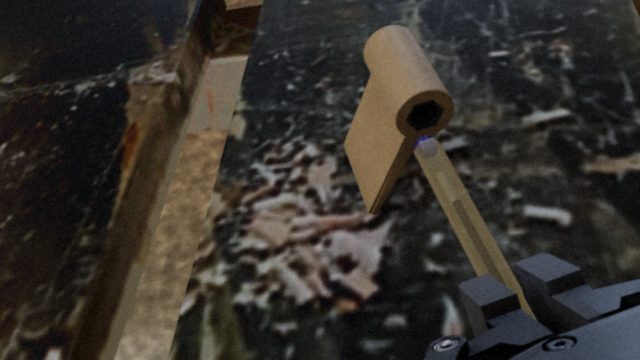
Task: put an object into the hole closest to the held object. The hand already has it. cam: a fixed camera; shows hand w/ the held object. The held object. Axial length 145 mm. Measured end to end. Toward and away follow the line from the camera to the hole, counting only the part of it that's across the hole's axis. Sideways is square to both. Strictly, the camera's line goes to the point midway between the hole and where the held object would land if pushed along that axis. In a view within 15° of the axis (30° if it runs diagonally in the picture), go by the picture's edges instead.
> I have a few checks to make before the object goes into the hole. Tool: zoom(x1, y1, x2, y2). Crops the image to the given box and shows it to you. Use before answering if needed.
zoom(350, 80, 530, 260)
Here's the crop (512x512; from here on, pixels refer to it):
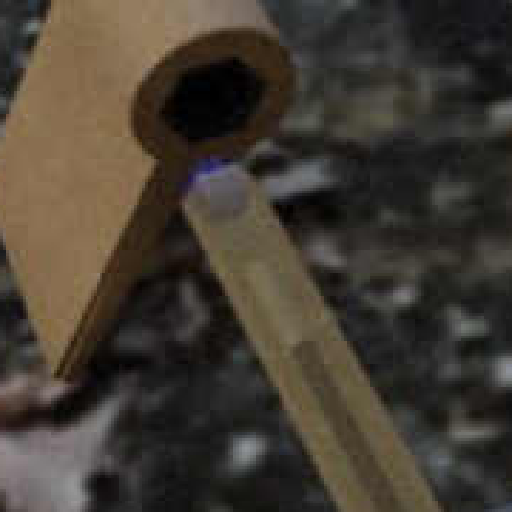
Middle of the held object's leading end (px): (209, 176)
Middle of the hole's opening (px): (213, 100)
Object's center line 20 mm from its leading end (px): (293, 332)
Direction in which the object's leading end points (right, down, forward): [-0.28, -0.75, 0.60]
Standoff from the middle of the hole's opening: 6.8 mm
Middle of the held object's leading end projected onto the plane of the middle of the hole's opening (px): (187, 132)
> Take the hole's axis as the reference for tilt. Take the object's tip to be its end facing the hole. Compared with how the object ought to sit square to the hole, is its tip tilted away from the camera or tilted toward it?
Toward it
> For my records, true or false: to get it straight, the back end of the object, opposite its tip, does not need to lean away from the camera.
True
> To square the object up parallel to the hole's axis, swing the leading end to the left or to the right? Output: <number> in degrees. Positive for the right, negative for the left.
1
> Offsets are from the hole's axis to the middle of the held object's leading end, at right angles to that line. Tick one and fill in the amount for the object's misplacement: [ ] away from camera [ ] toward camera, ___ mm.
Away from camera, 2.3 mm
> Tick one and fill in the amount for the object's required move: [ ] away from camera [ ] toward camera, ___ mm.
Toward camera, 2.3 mm
